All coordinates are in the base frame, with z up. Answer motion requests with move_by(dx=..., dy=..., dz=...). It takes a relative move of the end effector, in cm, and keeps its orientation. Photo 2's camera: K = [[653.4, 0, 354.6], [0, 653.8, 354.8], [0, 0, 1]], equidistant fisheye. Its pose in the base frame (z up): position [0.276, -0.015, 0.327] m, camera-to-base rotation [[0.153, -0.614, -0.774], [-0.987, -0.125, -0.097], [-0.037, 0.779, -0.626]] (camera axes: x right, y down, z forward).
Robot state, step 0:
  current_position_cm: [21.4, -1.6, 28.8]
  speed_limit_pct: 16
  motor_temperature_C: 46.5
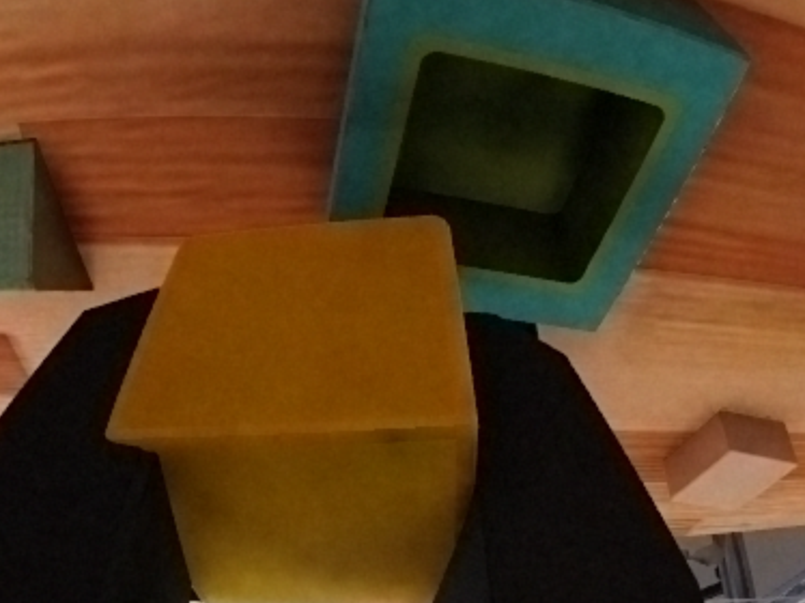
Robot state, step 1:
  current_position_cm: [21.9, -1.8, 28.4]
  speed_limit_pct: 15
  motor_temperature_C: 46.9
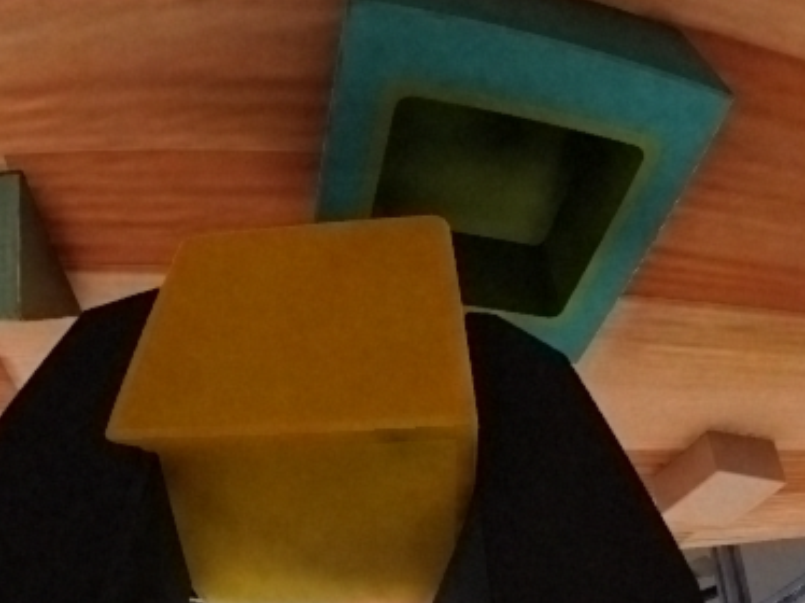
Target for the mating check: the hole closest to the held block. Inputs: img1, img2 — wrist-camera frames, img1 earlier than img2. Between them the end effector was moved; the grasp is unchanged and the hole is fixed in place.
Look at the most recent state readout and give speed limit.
15%
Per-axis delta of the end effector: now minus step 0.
[0.5, -0.2, -0.4]
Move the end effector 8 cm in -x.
move_by(dx=-8.0, dy=0.0, dz=0.0)
